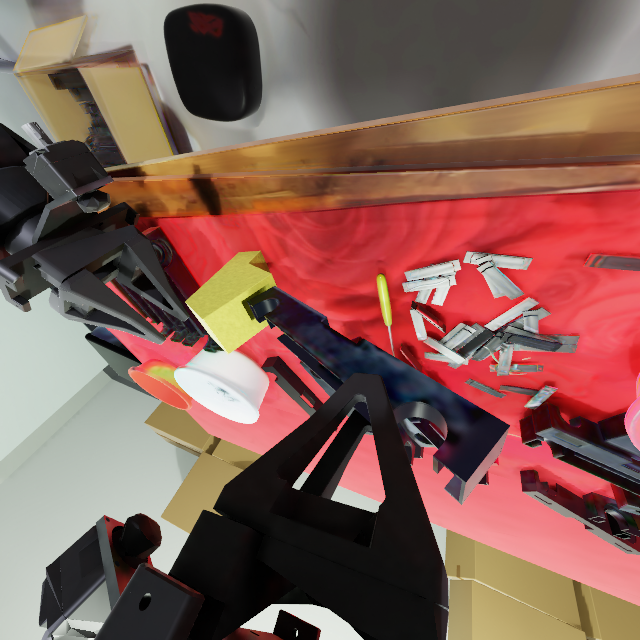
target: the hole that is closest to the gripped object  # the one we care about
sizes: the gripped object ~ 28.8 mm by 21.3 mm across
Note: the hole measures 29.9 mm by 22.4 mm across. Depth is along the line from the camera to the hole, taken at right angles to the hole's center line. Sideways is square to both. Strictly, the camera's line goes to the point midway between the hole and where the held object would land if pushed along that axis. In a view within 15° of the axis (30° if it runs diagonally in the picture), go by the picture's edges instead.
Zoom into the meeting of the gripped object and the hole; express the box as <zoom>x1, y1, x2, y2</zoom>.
<zoom>230, 250, 370, 390</zoom>
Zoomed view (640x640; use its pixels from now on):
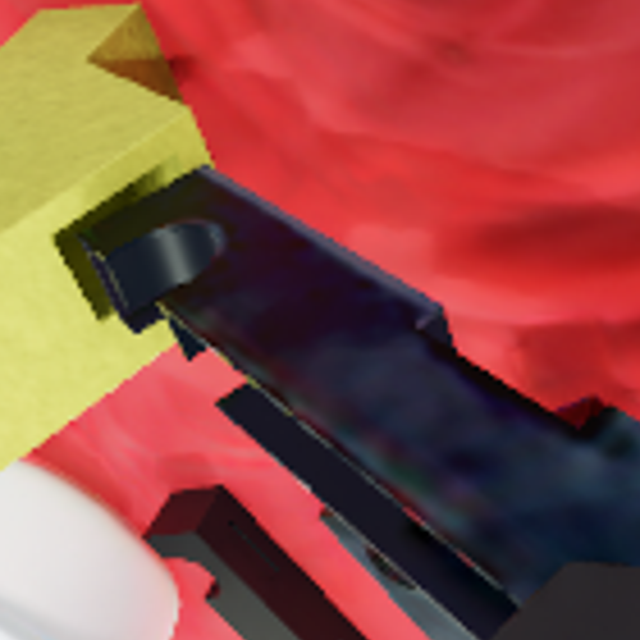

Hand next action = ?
Swing the gripped object's tail end 3 deg up in the image and 4 deg away from the camera, pivoting on its leading end. Twist it 2 deg counterclockwise, as seen from its tail end. Shift the gripped object 1.9 mm down in the image and 3.4 mm towards the camera. Then push it straight in.

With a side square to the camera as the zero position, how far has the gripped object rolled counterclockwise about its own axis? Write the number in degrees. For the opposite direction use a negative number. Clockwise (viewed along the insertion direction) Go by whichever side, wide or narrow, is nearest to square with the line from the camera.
-25

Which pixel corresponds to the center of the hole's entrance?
[137, 238]

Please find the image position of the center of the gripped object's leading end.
[162, 242]

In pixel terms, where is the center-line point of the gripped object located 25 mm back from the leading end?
[221, 286]

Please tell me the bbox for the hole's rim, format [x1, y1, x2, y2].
[49, 152, 217, 324]

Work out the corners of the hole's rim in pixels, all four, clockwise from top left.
[49, 236], [176, 152], [217, 240], [99, 324]

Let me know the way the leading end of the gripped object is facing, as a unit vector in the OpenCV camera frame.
[-0.58, -0.37, 0.72]

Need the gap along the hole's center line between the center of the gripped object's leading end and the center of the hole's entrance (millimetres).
2.7

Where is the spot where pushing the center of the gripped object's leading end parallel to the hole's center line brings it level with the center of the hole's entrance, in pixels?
[155, 238]

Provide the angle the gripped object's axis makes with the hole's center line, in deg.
5
